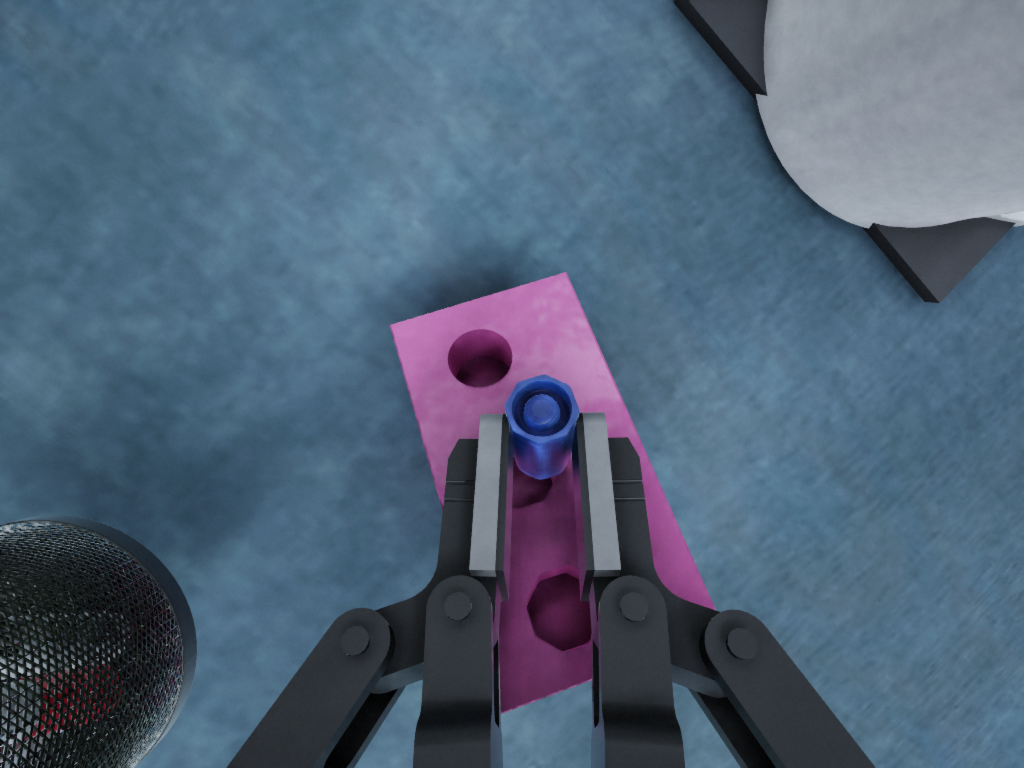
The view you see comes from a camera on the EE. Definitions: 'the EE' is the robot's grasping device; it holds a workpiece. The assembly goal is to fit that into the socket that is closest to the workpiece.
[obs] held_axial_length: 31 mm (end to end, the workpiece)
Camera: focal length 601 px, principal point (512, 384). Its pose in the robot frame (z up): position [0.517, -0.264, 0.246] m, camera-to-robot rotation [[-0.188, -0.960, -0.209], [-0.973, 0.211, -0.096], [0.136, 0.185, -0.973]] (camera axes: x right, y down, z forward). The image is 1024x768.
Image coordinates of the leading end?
(541, 451)

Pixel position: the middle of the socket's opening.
(519, 471)

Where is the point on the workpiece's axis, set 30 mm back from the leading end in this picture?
(541, 409)

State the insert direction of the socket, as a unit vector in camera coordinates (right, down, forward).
[0.03, 0.40, 0.91]

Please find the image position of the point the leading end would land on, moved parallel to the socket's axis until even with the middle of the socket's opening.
(541, 462)

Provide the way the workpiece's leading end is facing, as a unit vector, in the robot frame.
[-0.59, -0.04, -0.80]

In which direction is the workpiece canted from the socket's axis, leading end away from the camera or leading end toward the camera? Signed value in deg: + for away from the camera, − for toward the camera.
-0.5

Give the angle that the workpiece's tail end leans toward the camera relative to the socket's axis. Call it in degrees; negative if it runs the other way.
-0.5

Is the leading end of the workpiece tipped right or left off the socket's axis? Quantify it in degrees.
Right, 0.7 deg

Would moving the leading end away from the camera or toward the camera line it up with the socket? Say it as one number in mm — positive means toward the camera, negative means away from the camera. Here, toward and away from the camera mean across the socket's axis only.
+2.6

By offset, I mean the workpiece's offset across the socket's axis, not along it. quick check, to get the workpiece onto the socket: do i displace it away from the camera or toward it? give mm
toward the camera, 2.6 mm

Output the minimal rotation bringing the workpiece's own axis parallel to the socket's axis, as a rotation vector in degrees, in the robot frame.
[0, -1, 0]

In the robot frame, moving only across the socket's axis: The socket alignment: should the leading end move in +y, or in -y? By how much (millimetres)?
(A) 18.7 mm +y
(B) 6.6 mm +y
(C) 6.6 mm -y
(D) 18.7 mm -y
B
